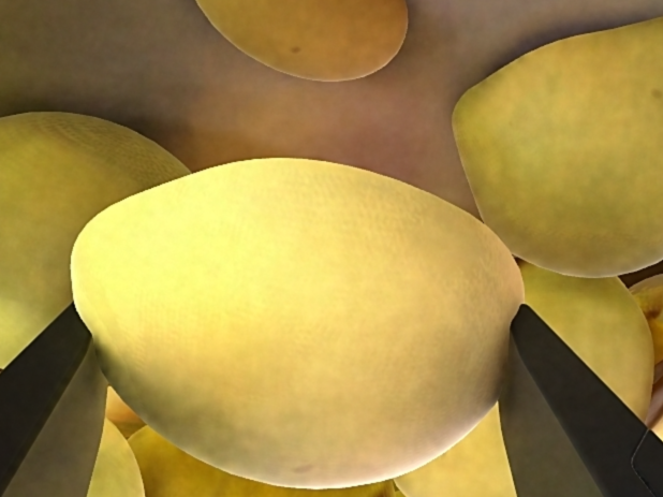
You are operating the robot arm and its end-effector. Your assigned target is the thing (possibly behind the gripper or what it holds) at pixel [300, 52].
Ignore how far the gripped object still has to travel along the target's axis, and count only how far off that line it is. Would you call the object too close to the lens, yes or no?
No
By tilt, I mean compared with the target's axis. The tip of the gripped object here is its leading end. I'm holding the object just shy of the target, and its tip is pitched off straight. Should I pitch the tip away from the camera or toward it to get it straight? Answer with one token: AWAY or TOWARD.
TOWARD
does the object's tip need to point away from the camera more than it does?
no
